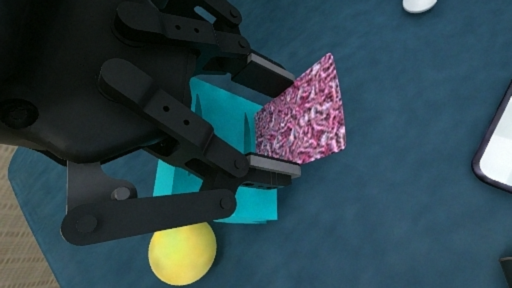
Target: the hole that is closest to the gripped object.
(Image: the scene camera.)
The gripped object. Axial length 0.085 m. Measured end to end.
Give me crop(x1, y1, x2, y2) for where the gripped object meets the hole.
crop(220, 70, 400, 250)
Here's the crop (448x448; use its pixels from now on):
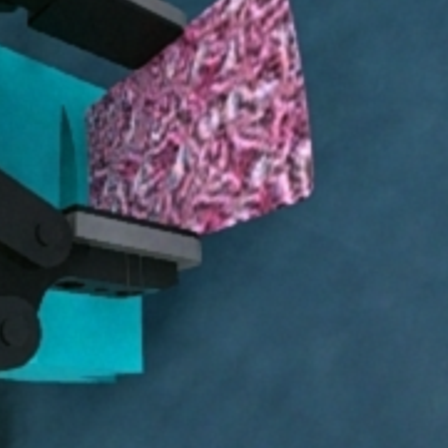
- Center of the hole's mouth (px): (68, 193)
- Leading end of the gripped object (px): (86, 191)
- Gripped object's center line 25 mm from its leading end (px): (130, 164)
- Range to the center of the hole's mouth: 19.1 cm
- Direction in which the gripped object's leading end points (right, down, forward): [-0.50, 0.31, 0.81]
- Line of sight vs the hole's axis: 41 degrees
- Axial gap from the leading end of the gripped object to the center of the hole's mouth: 2.9 mm
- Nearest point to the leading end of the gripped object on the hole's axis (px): (74, 190)
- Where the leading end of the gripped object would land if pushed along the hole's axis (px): (80, 193)
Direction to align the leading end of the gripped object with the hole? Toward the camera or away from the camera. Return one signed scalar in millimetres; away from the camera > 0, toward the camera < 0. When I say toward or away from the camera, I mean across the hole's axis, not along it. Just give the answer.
-4.4
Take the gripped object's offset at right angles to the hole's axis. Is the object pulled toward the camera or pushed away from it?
pushed
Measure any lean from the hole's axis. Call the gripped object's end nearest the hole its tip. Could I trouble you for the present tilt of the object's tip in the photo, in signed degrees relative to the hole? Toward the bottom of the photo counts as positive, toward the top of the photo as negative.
+4°
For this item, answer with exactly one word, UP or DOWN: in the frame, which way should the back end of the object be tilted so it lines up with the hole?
DOWN
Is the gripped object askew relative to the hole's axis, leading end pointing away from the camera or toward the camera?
Away
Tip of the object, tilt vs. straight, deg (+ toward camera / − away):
-7°
